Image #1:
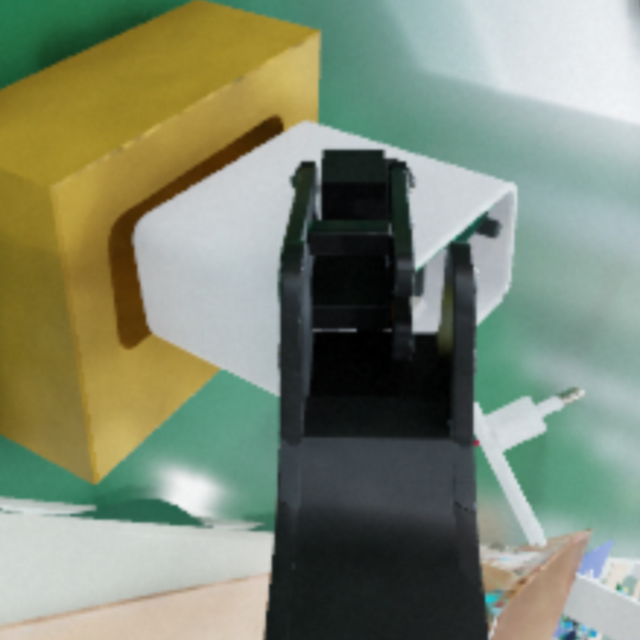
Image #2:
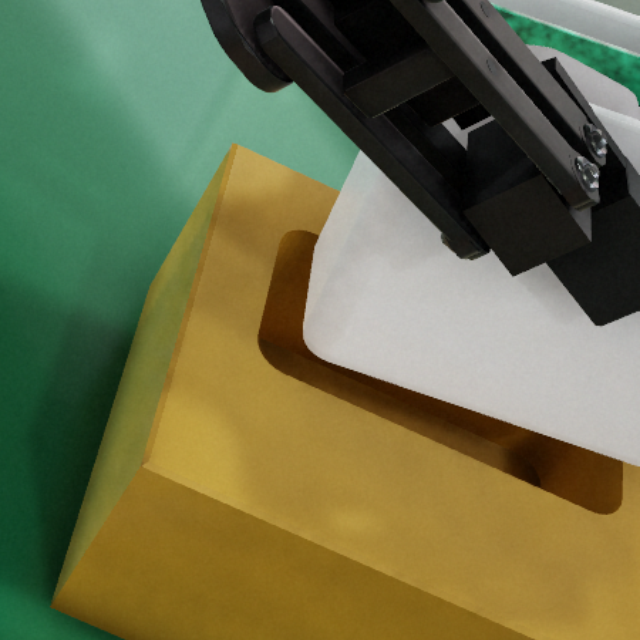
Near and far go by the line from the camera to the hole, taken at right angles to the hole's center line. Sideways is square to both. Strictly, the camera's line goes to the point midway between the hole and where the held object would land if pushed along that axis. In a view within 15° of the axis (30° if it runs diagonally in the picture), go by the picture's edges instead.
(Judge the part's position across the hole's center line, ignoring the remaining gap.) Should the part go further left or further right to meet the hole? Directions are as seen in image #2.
left

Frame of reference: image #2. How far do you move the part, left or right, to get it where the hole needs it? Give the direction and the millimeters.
2.9 mm left

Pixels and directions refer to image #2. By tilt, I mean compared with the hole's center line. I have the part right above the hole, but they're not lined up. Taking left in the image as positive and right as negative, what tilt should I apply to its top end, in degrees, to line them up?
-7°

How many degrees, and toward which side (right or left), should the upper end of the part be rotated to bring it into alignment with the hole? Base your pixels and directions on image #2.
7° to the right

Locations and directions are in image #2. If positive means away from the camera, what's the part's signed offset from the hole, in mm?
+2.2 mm
